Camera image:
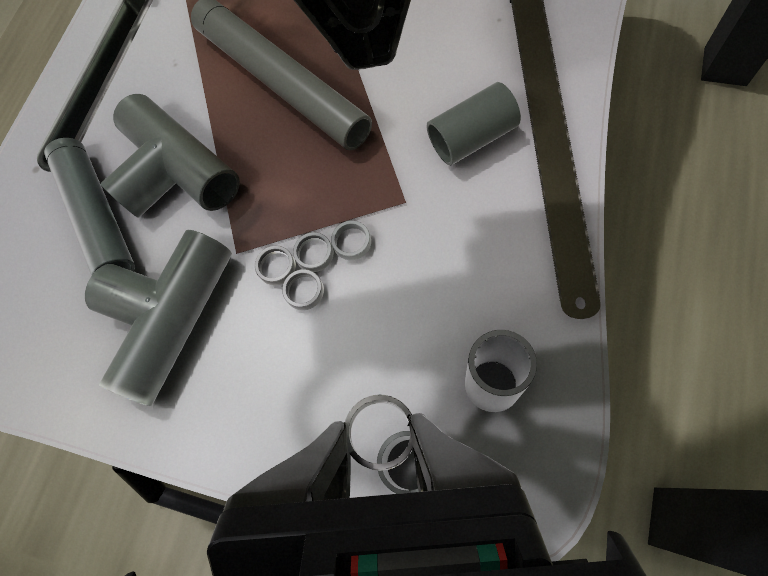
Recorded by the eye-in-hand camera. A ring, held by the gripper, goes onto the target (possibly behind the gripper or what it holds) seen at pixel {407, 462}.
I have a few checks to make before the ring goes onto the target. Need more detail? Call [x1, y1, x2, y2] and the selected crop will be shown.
[290, 380, 450, 540]
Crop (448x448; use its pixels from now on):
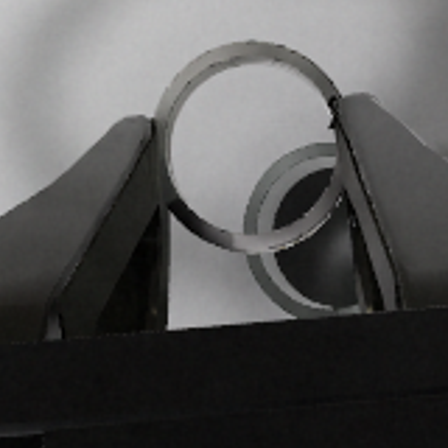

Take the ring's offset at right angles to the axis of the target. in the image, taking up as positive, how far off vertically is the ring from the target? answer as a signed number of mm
+9.4 mm

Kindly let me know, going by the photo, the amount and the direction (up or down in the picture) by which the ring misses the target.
Up, 9.4 mm

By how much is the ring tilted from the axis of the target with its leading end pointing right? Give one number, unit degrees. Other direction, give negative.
-4

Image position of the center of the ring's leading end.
[253, 149]

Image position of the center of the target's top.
[328, 231]

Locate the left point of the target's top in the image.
[241, 232]

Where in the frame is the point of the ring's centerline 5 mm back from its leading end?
[251, 145]

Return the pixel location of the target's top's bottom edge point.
[330, 325]

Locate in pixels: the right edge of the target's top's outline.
[416, 231]

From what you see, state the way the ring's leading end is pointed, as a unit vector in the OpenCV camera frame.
[0.04, 0.34, 0.94]

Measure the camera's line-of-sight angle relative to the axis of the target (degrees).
5 degrees

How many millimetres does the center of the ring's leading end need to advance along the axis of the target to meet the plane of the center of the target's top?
Unclear when looking along the axis: probably 23 to 48 mm. A side view would help.

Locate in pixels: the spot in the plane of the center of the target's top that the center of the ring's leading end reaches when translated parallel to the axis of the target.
[278, 167]
